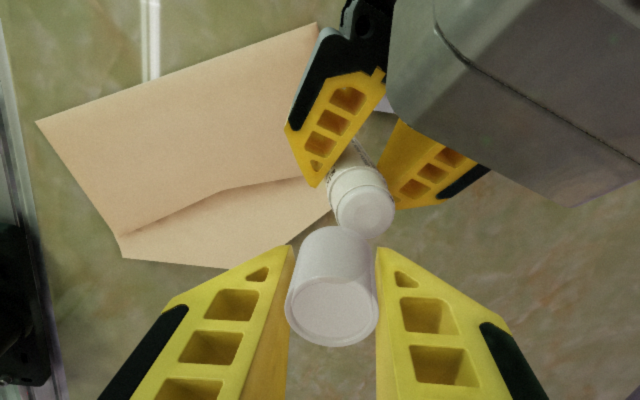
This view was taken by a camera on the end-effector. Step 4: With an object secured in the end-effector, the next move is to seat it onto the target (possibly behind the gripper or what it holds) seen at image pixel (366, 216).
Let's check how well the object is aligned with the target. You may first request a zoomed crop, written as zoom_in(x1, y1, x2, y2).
zoom_in(200, 130, 400, 330)
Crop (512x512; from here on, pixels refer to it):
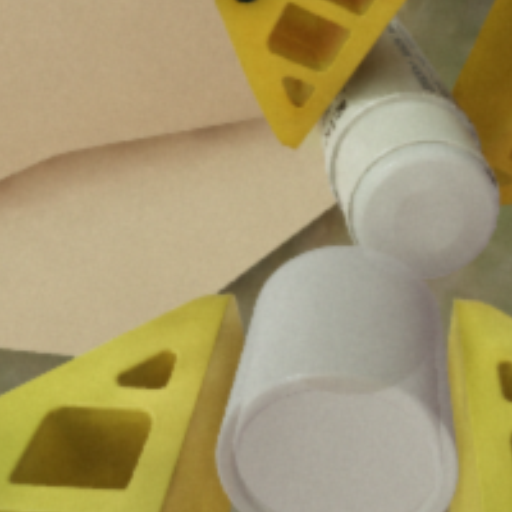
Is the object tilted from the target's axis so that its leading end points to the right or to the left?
Right
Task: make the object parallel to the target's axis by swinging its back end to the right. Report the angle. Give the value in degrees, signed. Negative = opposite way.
7
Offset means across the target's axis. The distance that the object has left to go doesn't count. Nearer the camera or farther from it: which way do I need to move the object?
Nearer the camera.
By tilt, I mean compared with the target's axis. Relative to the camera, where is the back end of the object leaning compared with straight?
Toward the camera
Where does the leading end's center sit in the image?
(347, 325)
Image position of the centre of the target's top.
(427, 222)
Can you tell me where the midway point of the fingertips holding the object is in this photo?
(343, 326)
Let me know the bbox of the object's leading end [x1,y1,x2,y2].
[254, 244, 441, 399]
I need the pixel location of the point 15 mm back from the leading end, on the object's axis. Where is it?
(341, 400)
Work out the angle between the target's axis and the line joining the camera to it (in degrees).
30
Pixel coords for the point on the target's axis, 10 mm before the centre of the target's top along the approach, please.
(441, 259)
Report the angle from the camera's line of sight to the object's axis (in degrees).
36
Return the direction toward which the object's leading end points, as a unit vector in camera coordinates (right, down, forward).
[0.09, -0.42, 0.90]
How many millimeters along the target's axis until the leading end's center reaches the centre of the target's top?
8.3 mm
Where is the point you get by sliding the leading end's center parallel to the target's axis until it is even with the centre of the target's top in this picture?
(342, 291)
